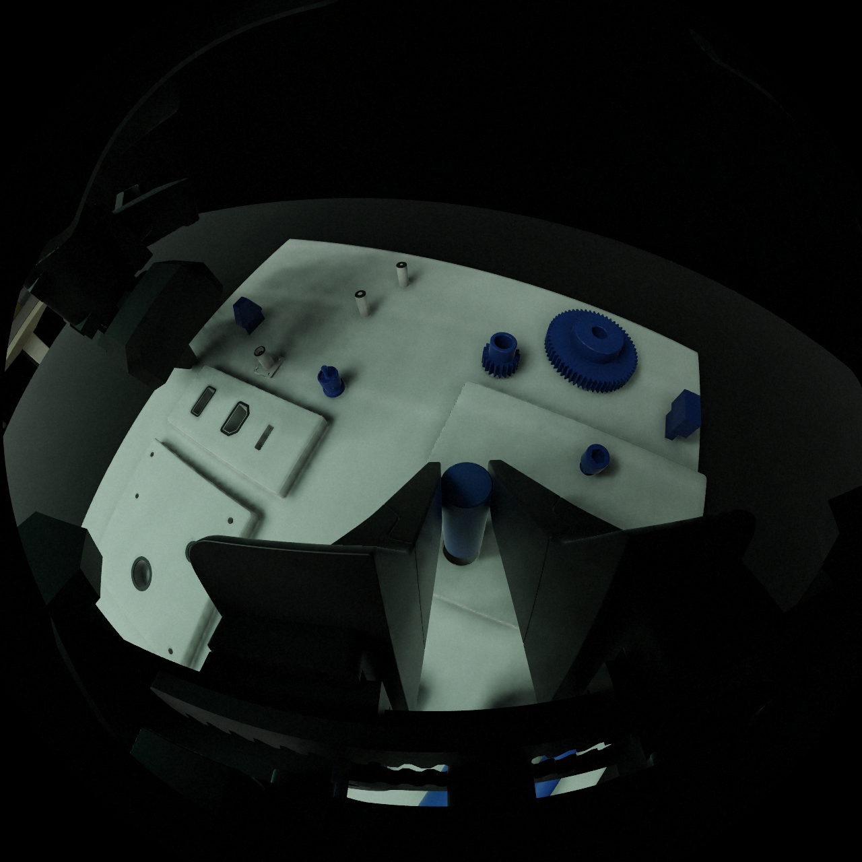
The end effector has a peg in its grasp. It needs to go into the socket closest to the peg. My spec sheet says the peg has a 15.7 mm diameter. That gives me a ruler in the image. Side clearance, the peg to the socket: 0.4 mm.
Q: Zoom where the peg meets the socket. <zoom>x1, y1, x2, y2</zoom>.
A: <zoom>410, 470, 520, 580</zoom>
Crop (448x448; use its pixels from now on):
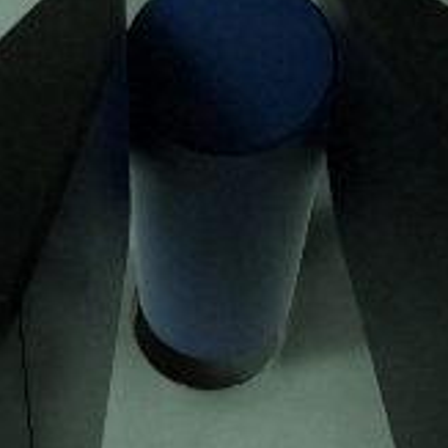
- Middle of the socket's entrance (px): (210, 312)
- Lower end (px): (215, 289)
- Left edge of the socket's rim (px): (131, 313)
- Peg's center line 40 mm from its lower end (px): (227, 112)
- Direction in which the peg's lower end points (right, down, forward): [0.06, 0.62, 0.78]
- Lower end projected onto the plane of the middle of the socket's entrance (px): (213, 298)
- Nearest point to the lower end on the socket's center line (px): (213, 303)
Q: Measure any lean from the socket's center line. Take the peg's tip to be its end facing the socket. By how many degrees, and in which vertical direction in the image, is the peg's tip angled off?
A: 12° down
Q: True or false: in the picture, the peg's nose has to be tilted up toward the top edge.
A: True
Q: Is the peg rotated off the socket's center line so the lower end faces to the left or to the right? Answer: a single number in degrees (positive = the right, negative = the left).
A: 0
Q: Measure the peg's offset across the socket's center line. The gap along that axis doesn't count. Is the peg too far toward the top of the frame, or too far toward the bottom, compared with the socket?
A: Too far toward the top
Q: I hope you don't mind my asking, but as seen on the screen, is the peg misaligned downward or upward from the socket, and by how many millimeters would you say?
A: Upward, 1.5 mm
